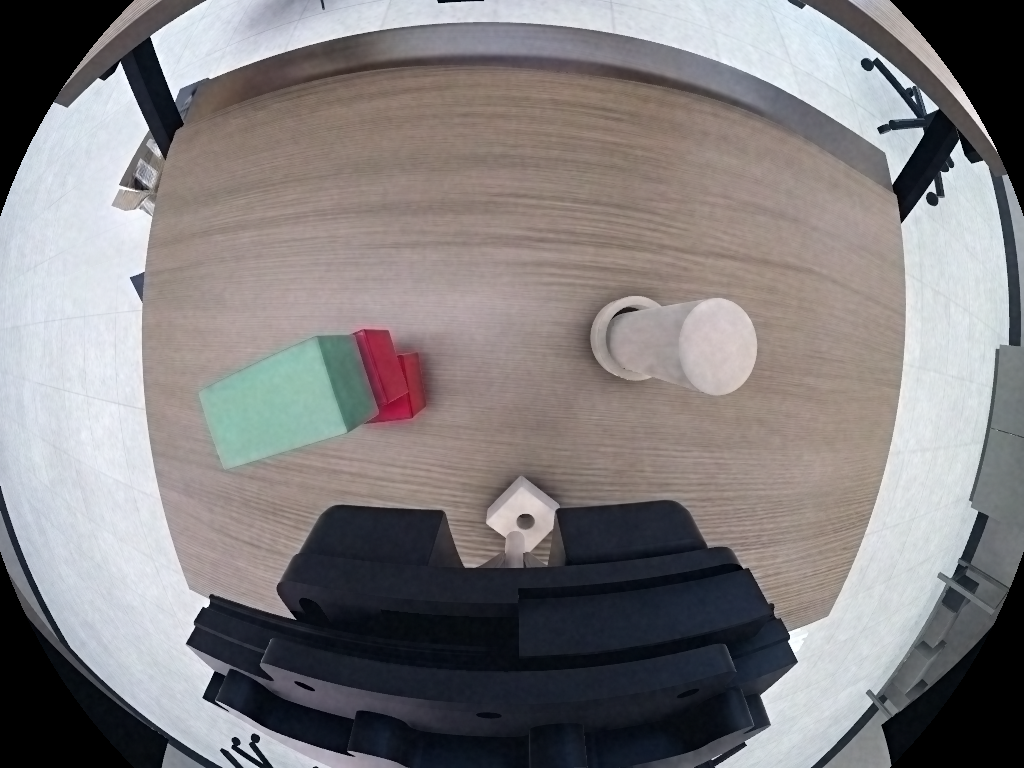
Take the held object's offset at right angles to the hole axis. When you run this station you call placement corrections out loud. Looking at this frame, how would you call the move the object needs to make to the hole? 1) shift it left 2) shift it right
2
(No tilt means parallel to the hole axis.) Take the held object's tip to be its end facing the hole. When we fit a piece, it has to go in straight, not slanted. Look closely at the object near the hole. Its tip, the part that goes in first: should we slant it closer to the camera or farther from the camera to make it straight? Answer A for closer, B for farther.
A
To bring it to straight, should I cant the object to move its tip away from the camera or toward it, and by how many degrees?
Tip toward the camera, 6°
